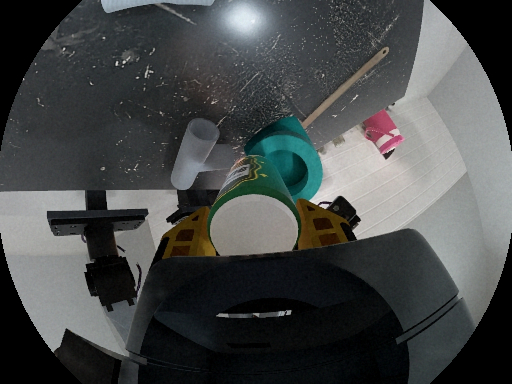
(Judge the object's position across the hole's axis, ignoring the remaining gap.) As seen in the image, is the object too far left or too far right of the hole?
Too far left
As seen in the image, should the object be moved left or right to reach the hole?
Right
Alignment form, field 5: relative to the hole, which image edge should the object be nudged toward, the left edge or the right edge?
Right edge
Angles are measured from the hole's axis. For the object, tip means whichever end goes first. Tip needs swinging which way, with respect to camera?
Toward the camera.
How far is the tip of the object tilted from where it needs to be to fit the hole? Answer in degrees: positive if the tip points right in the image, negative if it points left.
-10.1°
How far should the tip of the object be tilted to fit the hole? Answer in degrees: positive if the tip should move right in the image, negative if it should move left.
+10.1°
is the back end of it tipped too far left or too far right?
right
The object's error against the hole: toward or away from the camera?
Away
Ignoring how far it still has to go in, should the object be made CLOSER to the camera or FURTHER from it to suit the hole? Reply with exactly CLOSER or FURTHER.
CLOSER
